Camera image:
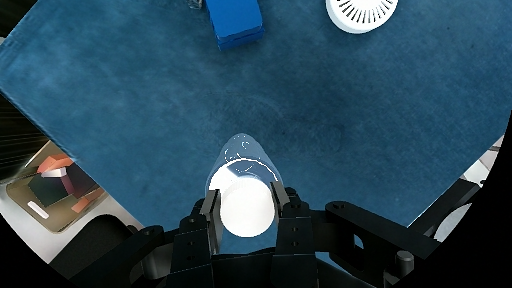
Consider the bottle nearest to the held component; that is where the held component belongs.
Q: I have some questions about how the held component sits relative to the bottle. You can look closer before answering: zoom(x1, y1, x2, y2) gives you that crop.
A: zoom(200, 160, 310, 270)
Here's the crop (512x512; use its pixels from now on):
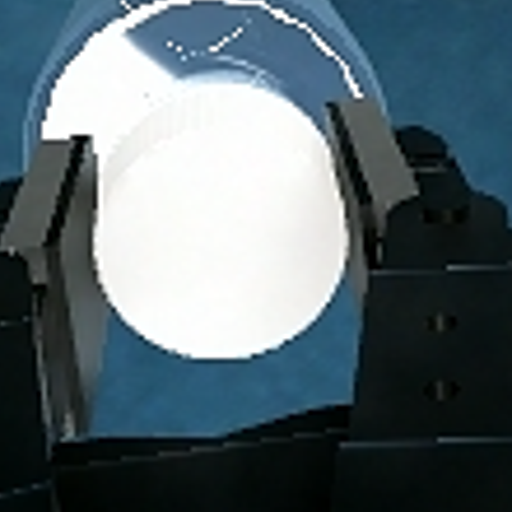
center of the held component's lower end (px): (218, 195)
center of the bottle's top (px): (217, 181)
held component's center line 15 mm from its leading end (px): (222, 249)
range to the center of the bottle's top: 19.0 cm
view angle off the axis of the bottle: 18°
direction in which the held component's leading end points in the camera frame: [-0.06, -0.23, 0.97]
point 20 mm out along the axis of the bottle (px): (220, 229)
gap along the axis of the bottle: 16.3 mm
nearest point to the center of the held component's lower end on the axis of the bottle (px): (219, 219)
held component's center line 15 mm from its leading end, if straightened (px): (220, 236)
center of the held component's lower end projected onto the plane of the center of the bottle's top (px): (216, 159)
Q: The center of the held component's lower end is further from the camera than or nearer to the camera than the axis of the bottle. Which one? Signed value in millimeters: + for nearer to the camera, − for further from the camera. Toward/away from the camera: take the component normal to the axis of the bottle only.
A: 3.3
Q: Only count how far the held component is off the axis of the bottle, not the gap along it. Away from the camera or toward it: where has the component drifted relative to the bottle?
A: Toward it
